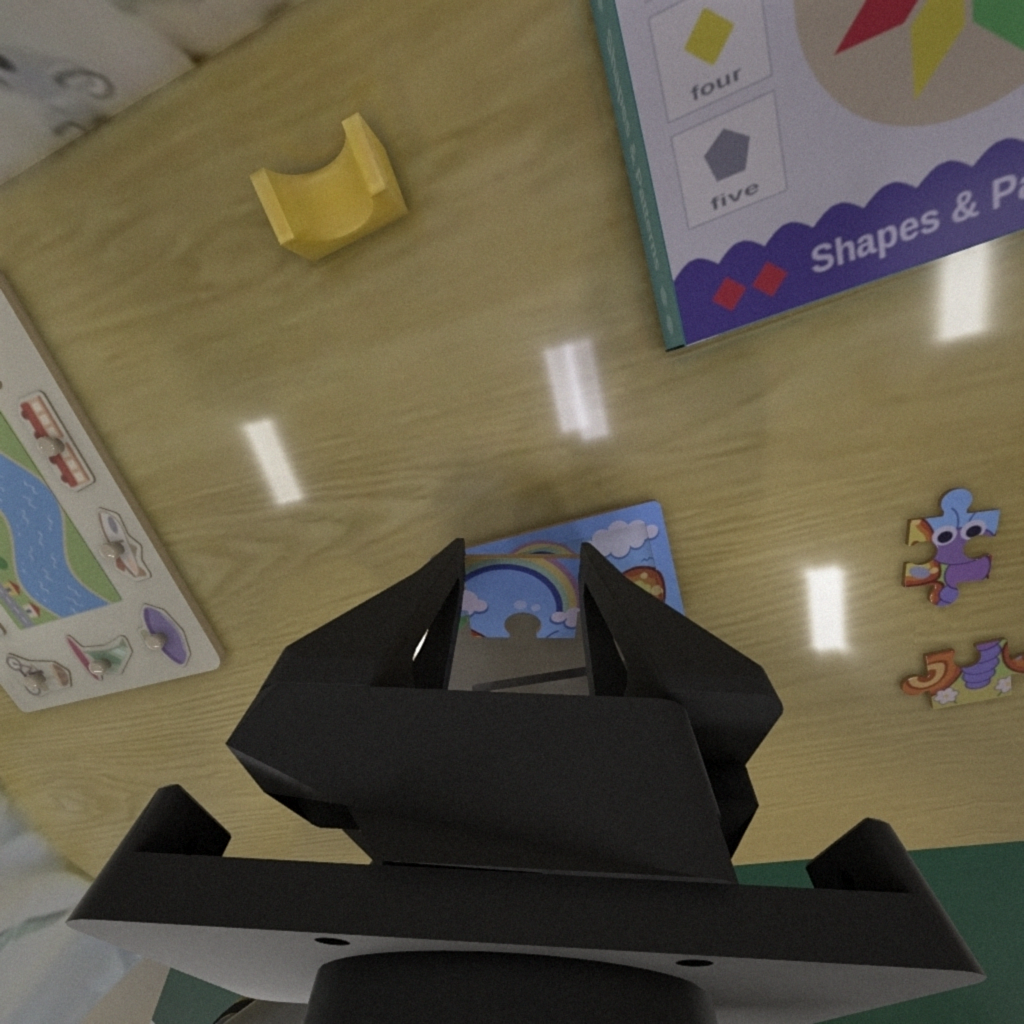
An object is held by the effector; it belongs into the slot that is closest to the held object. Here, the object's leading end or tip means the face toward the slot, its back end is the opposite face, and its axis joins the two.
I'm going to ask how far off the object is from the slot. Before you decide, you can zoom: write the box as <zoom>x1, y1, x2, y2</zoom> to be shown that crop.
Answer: <zoom>390, 430, 710, 750</zoom>
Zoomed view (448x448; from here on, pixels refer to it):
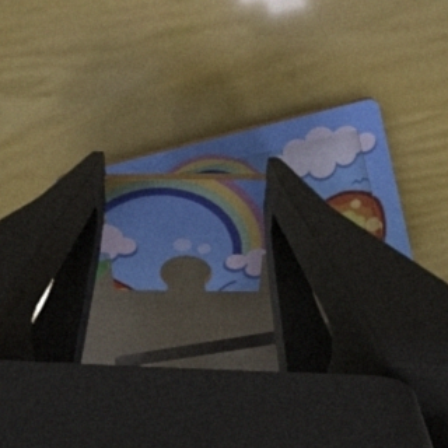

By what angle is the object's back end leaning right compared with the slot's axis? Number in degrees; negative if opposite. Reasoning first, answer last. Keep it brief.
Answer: Leading end at [186, 287]
30 mm back along its center line: [185, 212]
If it were straight, that would be at [153, 216]
The difference has a component of 30.4 px right
At about 3.76 px/mm, that's 30.4 / 3.76 = 8.1 mm
Its back end leans asin(8.1 / 30) = 16° that way, so its leading end points left
Final answer: 16

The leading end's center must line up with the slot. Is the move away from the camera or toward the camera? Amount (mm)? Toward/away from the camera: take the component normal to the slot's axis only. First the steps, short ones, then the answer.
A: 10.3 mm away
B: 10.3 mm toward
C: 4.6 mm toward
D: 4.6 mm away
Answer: Leading end at [186, 287], slot at [225, 345]
Gap along the axis ≈ 26.0 mm
Pushed straight in, it lands at [210, 339]
Its miss has a component of 12.6 px away from the camera
Scale that way ≈ 2.74 px/mm
Offset = 12.6 / 2.74 = 4.6 mm
Final answer: C

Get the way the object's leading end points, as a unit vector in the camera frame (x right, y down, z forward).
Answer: [0.03, 0.84, 0.55]

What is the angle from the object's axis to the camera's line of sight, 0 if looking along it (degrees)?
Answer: 40°
